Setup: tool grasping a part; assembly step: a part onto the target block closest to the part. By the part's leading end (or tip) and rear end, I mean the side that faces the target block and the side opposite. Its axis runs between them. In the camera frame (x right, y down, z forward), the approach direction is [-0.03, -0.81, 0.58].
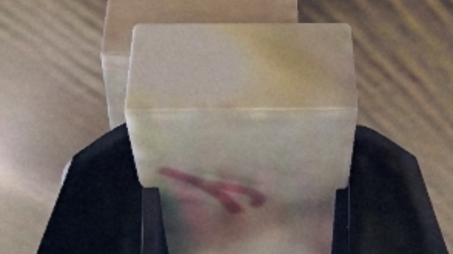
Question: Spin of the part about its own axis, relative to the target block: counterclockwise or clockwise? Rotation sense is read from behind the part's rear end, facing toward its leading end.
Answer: counterclockwise
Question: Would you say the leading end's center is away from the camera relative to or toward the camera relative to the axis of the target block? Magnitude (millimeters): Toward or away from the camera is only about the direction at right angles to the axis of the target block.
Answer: 5.3 mm away
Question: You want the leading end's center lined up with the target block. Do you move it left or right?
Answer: left
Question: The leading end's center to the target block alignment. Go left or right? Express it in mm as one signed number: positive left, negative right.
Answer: 7.5
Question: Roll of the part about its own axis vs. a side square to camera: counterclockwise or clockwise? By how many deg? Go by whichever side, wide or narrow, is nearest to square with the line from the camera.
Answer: 1° counterclockwise
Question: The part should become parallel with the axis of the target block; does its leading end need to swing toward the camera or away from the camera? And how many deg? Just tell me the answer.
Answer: 1° toward
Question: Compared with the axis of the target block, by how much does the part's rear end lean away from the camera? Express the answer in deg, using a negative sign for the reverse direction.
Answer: -1
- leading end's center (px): [247, 146]
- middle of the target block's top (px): [200, 114]
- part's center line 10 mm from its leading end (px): [246, 200]
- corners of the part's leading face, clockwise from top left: [132, 21], [350, 20], [327, 234], [172, 236]
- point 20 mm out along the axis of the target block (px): [194, 230]
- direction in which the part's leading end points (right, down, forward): [-0.04, -0.80, 0.60]
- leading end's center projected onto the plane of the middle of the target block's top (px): [247, 134]
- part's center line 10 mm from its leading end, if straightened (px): [246, 201]
